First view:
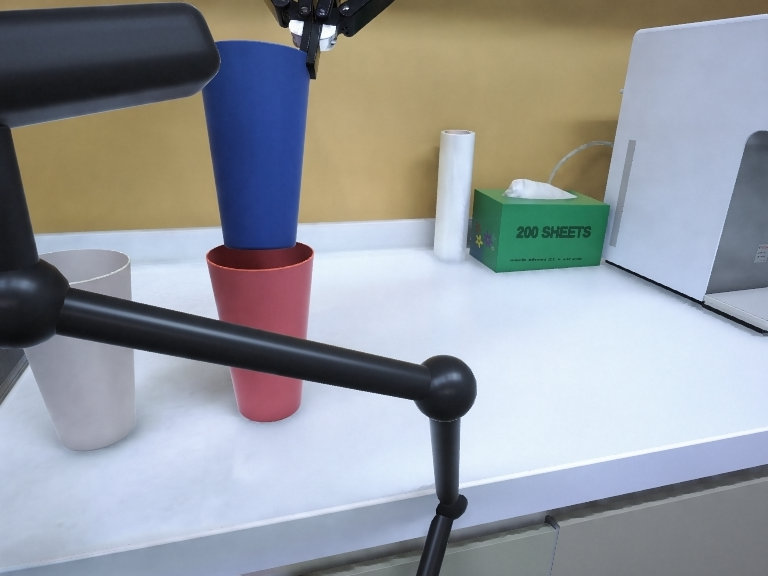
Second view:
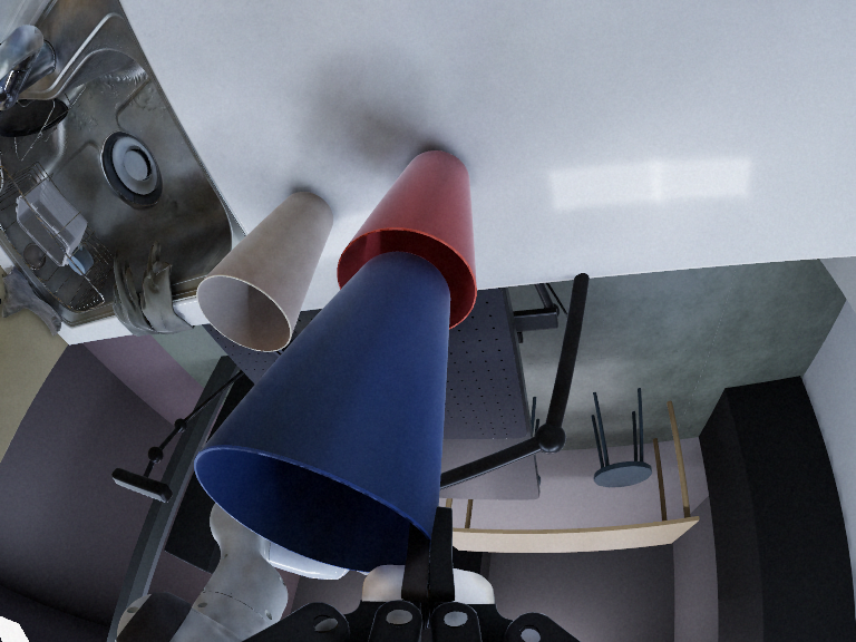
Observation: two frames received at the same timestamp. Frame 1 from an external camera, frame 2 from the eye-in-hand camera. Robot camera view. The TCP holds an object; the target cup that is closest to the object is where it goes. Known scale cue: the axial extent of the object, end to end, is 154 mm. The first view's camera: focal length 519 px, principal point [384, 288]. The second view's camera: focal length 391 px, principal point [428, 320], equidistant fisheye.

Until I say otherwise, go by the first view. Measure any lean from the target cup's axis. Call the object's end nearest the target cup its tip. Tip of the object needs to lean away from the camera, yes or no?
Yes
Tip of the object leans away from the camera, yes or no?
No
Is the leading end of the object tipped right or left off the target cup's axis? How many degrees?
left, 2 degrees
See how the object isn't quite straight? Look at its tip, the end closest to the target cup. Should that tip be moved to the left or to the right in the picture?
Right
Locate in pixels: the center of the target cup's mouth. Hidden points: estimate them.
[261, 253]
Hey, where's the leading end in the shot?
[260, 246]
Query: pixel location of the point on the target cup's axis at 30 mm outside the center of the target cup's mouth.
[259, 219]
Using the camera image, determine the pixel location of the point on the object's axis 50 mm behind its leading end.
[259, 187]
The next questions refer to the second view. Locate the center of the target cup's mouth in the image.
[405, 287]
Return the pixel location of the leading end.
[403, 293]
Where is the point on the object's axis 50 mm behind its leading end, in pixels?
[381, 343]
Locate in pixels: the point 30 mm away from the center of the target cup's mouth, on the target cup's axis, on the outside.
[395, 322]
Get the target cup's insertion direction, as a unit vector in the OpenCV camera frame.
[0.15, -0.73, 0.67]
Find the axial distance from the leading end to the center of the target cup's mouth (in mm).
5.8 mm
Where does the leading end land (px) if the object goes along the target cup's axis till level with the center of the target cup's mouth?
[404, 287]
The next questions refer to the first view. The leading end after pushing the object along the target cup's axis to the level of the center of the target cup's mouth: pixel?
[261, 253]
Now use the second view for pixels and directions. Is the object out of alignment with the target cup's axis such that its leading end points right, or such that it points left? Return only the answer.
right
